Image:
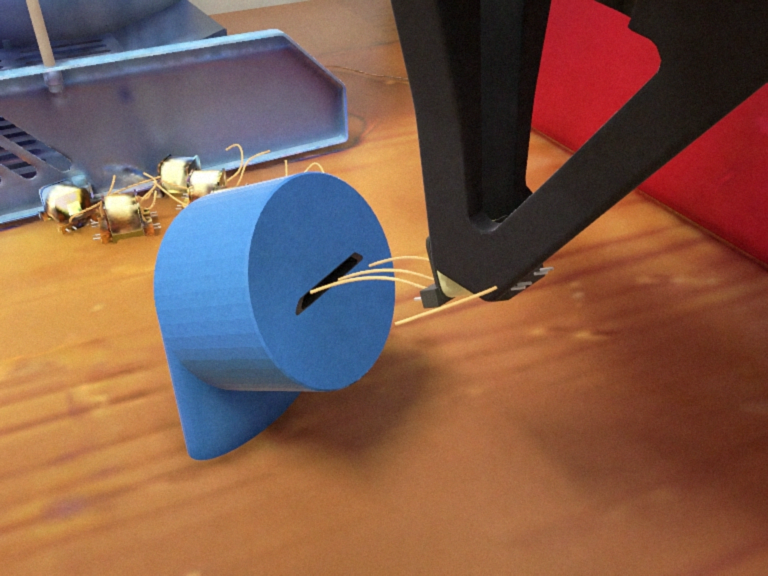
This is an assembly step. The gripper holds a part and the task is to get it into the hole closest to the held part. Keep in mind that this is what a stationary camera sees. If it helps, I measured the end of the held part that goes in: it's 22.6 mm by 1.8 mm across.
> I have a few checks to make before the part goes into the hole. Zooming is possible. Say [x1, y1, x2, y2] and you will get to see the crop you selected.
[270, 130, 510, 370]
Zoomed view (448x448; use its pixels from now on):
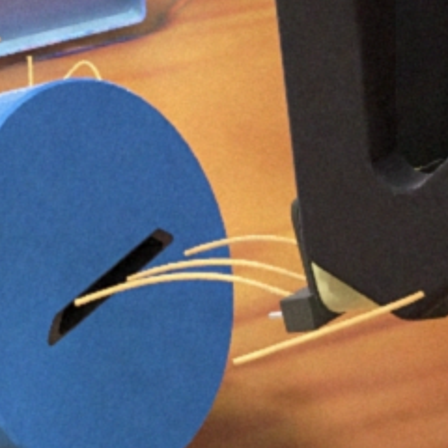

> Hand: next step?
Turn the part 13 degrees counterclockwise, as seen from its rear end. Then push it straight in.

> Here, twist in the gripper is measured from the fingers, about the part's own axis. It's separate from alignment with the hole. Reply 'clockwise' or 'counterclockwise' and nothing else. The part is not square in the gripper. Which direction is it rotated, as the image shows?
clockwise

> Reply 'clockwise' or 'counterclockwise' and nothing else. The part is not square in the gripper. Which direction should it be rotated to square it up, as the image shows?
counterclockwise

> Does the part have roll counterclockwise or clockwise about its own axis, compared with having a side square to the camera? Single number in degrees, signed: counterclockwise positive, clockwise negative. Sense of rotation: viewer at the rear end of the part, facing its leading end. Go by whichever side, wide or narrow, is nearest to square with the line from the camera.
11

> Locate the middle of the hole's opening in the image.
(111, 281)

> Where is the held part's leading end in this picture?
(133, 276)

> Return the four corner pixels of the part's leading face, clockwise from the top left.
(75, 297), (183, 250), (185, 256), (78, 305)

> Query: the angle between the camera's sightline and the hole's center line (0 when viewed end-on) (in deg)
48 degrees

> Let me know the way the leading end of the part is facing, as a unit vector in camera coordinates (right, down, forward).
[-0.78, 0.10, 0.62]

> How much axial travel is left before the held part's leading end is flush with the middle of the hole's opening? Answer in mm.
4 mm

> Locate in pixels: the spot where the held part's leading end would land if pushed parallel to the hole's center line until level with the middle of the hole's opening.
(111, 278)

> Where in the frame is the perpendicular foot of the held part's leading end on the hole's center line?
(133, 279)

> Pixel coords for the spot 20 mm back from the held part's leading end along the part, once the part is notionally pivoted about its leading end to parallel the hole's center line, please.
(263, 262)

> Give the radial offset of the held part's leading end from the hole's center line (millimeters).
0 mm
